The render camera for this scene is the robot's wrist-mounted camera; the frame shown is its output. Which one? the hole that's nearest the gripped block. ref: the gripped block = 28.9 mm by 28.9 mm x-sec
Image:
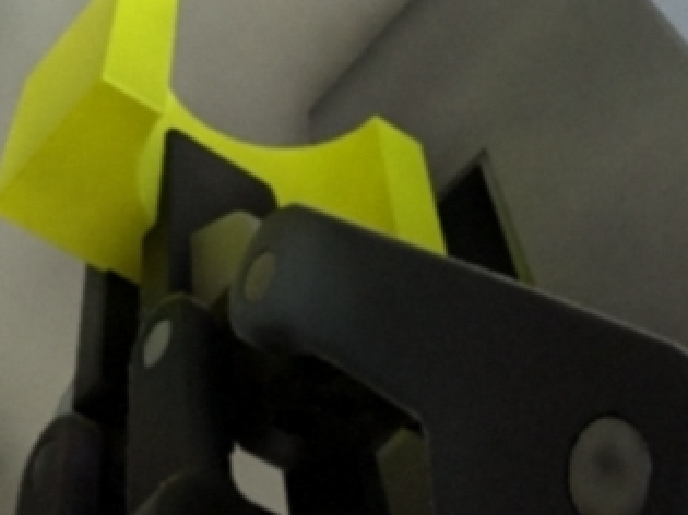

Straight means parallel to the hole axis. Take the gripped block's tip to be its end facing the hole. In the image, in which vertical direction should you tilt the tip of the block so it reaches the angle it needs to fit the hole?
Down
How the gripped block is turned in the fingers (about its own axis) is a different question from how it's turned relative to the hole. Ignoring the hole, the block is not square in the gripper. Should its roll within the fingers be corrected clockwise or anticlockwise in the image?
Anticlockwise
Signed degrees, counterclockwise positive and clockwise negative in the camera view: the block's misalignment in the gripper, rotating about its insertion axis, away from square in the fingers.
-7°
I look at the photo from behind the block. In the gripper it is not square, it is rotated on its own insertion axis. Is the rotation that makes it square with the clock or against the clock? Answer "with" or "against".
against
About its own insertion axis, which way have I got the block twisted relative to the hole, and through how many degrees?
Clockwise, through 5 degrees.
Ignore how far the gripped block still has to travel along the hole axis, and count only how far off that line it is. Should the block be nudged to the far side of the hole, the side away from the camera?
No
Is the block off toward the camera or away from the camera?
away from the camera
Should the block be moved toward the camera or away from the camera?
toward the camera
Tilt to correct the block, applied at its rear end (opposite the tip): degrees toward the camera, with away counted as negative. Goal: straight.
-5°
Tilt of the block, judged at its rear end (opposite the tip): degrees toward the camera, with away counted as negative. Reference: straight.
5°
